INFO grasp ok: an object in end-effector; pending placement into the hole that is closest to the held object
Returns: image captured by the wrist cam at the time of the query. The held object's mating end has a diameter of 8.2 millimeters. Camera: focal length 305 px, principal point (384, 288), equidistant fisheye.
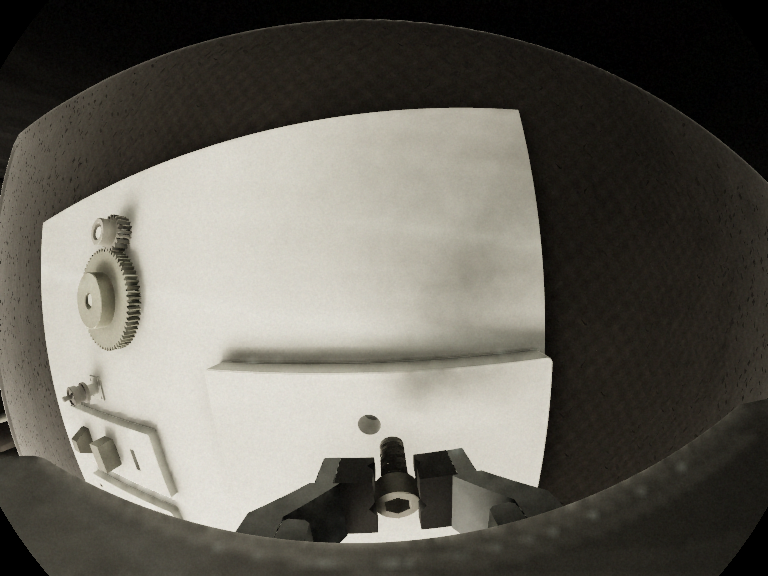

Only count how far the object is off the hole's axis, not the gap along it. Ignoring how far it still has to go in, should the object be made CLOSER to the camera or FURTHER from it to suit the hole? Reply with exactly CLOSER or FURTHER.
FURTHER
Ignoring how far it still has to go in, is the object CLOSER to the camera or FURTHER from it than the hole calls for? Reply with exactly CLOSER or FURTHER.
CLOSER
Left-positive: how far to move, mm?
9.4 mm
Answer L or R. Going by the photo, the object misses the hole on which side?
R
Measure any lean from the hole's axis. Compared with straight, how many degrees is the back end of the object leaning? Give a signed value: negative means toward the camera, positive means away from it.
+8°
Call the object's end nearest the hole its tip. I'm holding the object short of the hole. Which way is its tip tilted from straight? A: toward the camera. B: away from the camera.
A
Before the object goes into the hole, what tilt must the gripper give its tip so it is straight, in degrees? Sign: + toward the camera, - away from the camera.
-8°
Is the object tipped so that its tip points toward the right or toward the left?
Its tip points toward the left.
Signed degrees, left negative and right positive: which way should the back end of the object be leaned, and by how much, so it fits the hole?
-8°
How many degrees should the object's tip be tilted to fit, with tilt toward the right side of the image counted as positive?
8°
